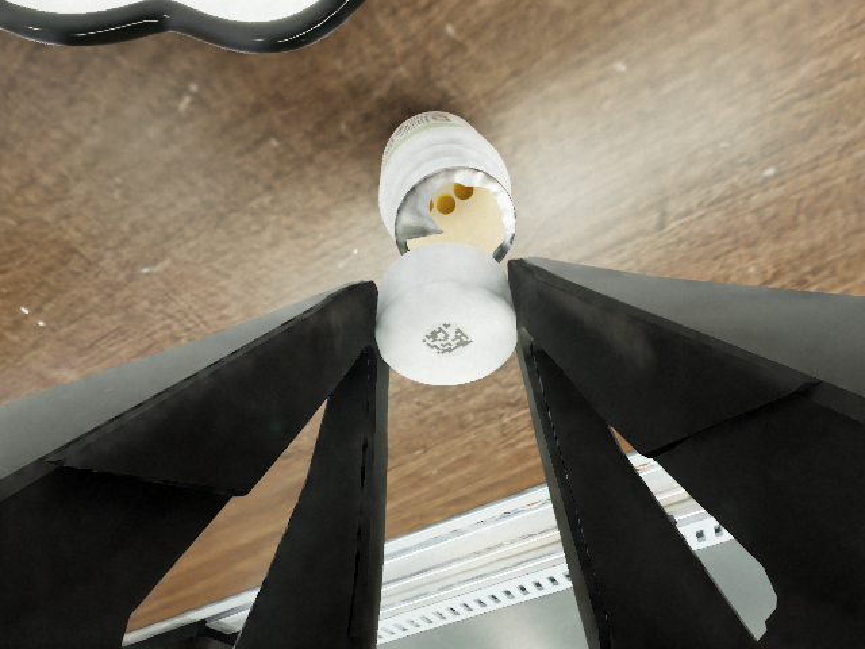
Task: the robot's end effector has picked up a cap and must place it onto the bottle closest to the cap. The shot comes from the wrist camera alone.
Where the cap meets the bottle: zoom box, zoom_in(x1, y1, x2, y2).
zoom_in(280, 110, 660, 490)
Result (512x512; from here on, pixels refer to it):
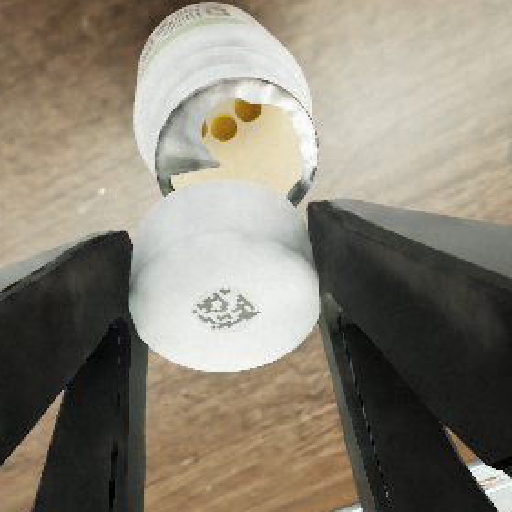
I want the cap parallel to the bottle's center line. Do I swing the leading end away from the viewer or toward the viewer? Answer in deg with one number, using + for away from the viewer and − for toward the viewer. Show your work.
Leading end at (221, 255)
10 mm back along its center line: (224, 301)
If it were straight, that would be at (229, 294)
The difference has a component of 6.2 px away from the viewer
At about 6.14 px/mm, that's 6.2 / 6.14 = 1.0 mm
Its tail end leans asin(1.0 / 10) = 6° that way, so its leading end points toward the viewer
Answer: +6
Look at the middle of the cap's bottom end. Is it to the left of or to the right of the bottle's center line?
Left
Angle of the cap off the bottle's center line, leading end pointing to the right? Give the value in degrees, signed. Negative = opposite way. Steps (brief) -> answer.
Leading end at (221, 255)
10 mm back along its center line: (224, 301)
If it were straight, that would be at (229, 294)
The difference has a component of 6.9 px to the left
At about 7.6 px/mm, that's 6.9 / 7.6 = 0.9 mm
Its tail end leans asin(0.9 / 10) = 5° that way, so its leading end points to the right
Answer: +5
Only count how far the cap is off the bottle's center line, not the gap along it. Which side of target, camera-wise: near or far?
Far.
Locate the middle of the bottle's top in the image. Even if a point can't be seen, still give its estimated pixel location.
(237, 164)
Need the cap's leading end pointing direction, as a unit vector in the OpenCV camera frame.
[-0.02, -0.66, 0.75]
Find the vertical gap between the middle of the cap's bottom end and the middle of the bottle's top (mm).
2.3 mm
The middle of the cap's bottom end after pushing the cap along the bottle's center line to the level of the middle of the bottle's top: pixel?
(220, 247)
